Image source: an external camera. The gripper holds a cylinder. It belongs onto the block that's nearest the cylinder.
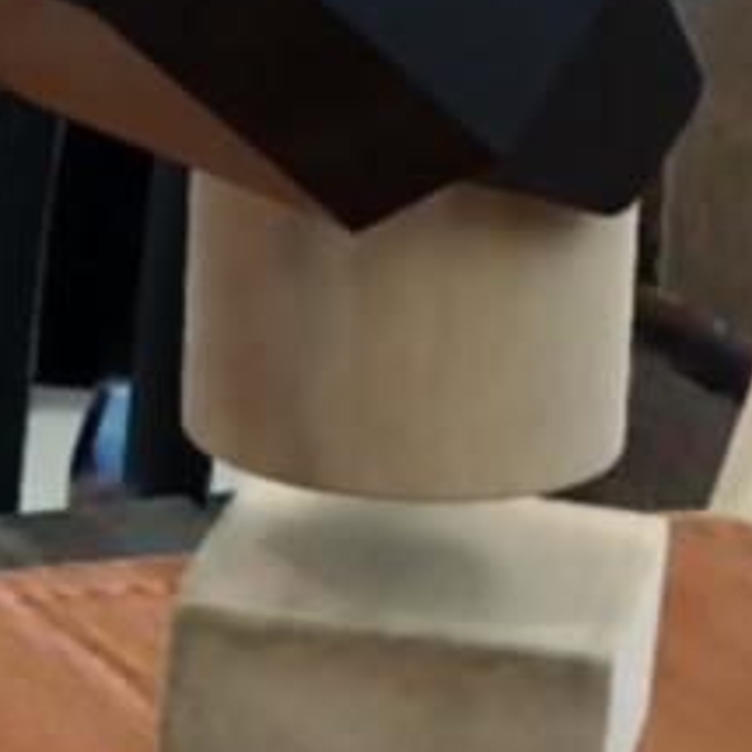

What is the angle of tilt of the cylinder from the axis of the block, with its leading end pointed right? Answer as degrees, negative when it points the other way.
2

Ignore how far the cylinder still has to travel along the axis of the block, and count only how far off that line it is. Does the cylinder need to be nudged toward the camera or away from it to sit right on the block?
Away from it

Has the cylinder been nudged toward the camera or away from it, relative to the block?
Toward it

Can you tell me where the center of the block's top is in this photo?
(426, 552)

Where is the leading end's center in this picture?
(401, 436)

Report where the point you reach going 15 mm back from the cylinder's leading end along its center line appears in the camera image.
(414, 215)

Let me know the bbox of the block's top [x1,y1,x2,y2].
[165, 453, 672, 660]

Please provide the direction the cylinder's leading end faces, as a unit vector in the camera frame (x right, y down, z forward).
[-0.05, 0.97, 0.25]

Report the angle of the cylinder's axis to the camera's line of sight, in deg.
73°

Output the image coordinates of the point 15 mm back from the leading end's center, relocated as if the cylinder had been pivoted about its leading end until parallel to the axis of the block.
(423, 217)

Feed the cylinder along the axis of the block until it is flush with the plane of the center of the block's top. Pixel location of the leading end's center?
(390, 553)
